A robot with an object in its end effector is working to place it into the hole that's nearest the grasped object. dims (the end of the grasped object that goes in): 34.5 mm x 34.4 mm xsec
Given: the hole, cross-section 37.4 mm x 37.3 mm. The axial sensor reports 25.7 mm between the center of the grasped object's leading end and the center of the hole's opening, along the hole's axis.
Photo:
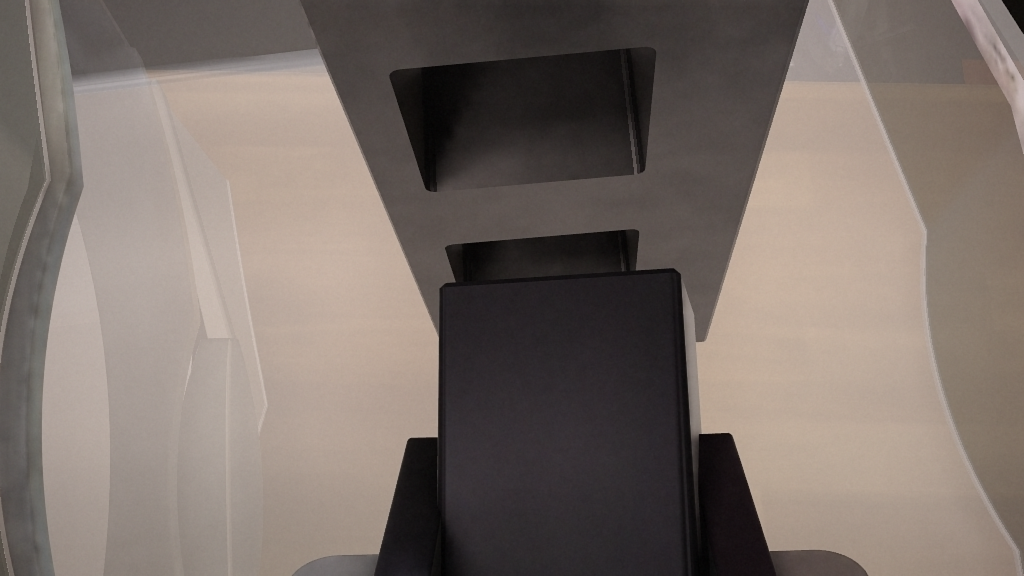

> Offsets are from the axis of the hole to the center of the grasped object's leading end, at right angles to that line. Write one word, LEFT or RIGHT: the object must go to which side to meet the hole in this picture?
LEFT
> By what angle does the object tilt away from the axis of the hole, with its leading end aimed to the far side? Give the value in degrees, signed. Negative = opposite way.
-10
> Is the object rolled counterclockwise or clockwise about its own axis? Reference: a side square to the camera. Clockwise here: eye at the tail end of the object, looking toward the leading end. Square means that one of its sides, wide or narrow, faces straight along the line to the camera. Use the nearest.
counterclockwise
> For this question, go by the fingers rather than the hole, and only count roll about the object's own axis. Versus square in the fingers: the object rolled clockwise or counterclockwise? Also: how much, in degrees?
10 degrees counterclockwise
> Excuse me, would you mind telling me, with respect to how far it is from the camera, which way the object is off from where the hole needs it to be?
Too far from the camera
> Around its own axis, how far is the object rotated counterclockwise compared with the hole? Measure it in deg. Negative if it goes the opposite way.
9
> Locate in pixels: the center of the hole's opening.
(529, 127)
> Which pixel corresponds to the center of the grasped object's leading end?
(575, 297)
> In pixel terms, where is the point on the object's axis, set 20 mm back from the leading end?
(579, 430)
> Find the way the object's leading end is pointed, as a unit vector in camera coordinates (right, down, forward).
[-0.02, -0.98, 0.21]
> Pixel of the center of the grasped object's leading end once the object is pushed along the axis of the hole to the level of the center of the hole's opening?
(562, 149)
